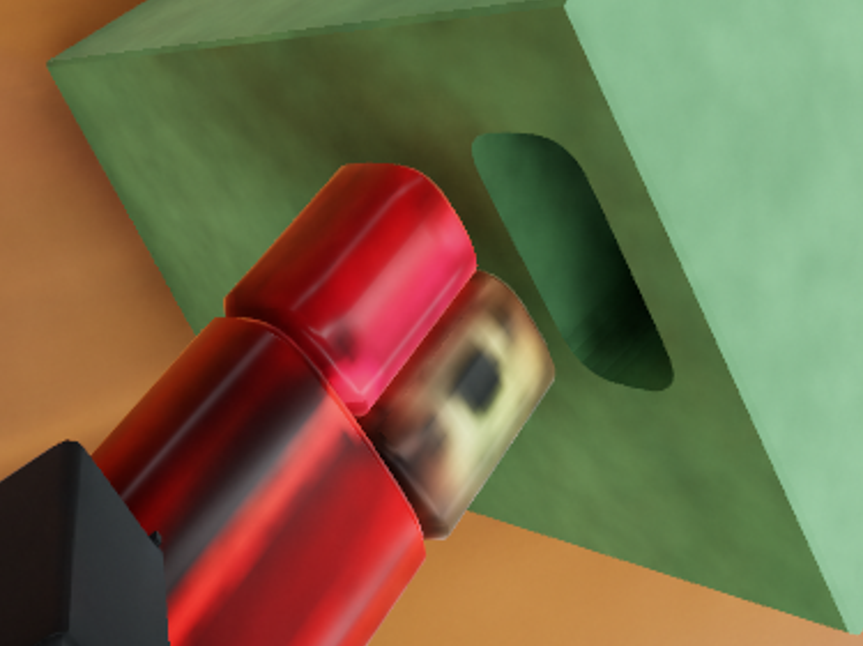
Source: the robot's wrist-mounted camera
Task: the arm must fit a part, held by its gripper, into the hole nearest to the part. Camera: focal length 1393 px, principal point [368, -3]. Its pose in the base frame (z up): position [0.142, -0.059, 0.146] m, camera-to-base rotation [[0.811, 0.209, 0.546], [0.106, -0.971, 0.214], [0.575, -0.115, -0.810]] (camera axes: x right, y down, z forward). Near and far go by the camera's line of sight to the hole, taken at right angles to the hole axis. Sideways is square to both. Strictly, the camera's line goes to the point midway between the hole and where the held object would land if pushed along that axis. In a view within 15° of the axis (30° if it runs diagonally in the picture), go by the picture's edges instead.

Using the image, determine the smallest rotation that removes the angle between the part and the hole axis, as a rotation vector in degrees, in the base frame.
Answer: [3, -4, -8]
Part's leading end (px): [459, 262]
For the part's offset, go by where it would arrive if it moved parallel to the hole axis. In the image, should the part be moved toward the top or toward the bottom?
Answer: Bottom
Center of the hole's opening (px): [572, 262]
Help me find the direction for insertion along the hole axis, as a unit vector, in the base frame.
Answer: [0.76, 0.65, 0.00]
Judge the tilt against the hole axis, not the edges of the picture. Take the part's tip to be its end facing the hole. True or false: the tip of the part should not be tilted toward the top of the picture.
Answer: True
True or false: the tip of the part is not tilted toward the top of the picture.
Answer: False
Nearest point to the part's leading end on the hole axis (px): [525, 308]
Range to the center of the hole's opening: 10.3 cm
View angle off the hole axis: 57°
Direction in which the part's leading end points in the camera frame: [0.57, -0.57, 0.59]
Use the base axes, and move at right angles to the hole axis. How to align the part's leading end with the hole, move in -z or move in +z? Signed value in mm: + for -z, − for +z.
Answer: -4.7
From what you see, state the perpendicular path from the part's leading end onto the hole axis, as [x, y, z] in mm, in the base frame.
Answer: [2.3, -2.7, 4.7]
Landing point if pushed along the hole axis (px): [507, 219]
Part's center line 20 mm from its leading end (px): [292, 478]
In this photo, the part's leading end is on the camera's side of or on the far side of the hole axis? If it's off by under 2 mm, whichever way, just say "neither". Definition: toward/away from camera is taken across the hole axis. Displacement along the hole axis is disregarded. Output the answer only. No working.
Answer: Far side
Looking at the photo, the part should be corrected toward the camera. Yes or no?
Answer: Yes
